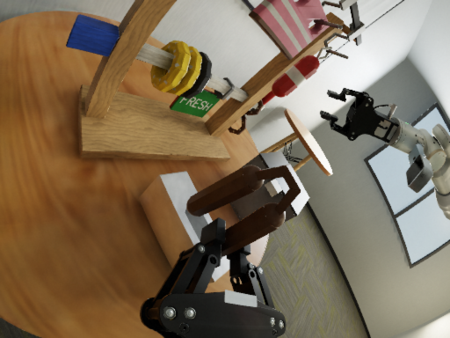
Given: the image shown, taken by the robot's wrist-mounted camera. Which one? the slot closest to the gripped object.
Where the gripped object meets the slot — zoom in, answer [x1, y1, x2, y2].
[100, 108, 330, 338]
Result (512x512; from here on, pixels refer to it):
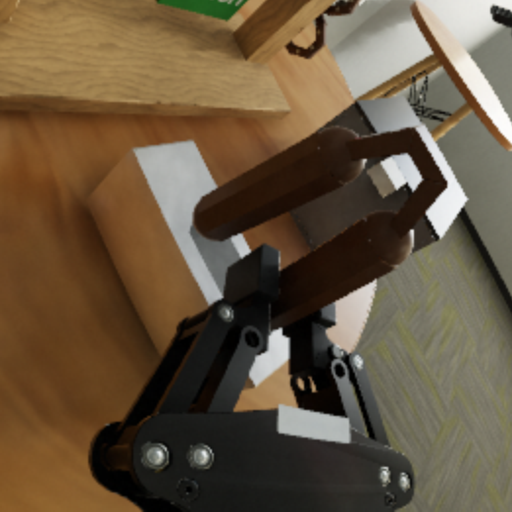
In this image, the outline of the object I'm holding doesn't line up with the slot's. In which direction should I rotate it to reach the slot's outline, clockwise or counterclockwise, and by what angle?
Clockwise, 2°.
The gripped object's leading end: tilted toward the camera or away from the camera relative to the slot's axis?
Toward
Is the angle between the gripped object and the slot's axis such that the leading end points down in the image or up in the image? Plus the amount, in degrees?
Up, 1°
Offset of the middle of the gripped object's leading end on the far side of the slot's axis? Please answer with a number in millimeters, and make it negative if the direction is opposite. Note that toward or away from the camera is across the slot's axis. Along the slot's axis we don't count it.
-7.8
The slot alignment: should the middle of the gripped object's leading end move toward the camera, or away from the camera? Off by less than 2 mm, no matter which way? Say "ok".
Away
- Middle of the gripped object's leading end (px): [225, 270]
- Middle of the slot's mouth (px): [232, 276]
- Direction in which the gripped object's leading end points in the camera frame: [-0.70, 0.51, 0.50]
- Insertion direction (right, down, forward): [-0.67, 0.53, 0.52]
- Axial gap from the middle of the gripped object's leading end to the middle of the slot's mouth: 6.8 mm
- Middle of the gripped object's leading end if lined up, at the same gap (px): [244, 270]
